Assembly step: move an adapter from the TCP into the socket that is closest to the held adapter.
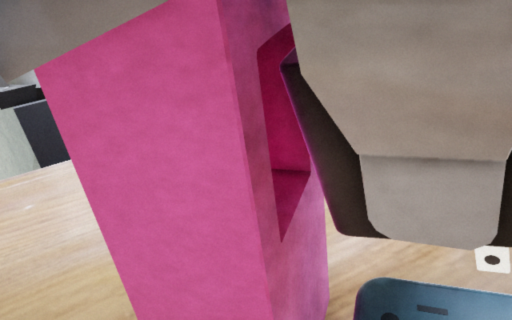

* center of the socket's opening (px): (290, 127)
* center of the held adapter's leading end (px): (324, 127)
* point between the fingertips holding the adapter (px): (443, 147)
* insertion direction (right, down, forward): [-0.93, -0.06, 0.35]
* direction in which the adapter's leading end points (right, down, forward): [-0.83, 0.04, 0.56]
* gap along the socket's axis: 8.3 mm
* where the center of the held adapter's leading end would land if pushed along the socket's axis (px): (290, 126)

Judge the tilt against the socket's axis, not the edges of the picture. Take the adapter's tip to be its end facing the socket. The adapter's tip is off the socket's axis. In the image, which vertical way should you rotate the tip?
Up

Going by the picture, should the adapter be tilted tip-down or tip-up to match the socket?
tip-up

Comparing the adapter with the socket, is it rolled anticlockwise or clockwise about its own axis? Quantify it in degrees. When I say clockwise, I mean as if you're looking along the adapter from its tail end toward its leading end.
anticlockwise, 6.3°

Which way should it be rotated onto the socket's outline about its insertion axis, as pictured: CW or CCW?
CW

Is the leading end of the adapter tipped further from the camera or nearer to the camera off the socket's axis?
further

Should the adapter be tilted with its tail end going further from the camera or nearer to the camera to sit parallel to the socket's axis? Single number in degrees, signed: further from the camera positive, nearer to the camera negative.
12.6

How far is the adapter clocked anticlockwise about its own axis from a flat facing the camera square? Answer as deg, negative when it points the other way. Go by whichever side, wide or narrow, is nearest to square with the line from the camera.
29.6

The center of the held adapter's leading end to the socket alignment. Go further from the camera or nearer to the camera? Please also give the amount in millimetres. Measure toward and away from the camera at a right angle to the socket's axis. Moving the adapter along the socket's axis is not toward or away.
further, 0.1 mm
